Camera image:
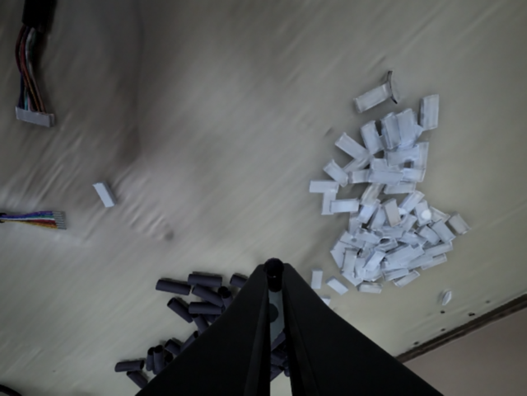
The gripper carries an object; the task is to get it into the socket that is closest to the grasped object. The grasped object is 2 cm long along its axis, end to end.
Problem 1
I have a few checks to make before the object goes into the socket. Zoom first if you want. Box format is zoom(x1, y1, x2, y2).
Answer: zoom(250, 240, 350, 340)
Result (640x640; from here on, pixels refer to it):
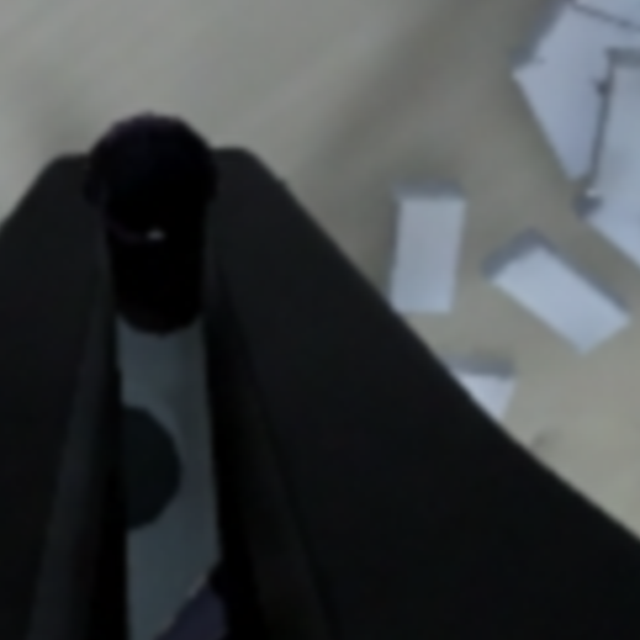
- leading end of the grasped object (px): [158, 278]
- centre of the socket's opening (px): [114, 454]
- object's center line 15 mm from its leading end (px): [153, 208]
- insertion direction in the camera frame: [0.04, 0.53, 0.84]
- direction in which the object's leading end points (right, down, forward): [0.06, 0.55, 0.83]

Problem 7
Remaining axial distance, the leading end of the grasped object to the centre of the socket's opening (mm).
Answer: Can't tell exactly when looking along the axis: probably 0 to 11 mm. A look from the side would settle it.
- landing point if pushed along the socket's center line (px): [158, 306]

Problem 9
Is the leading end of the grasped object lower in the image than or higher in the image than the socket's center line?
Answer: higher

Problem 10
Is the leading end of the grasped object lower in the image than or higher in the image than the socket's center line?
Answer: higher

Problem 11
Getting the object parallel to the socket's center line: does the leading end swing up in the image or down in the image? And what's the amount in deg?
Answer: up, 1°

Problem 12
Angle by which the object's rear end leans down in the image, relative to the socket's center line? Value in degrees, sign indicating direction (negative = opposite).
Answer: -1
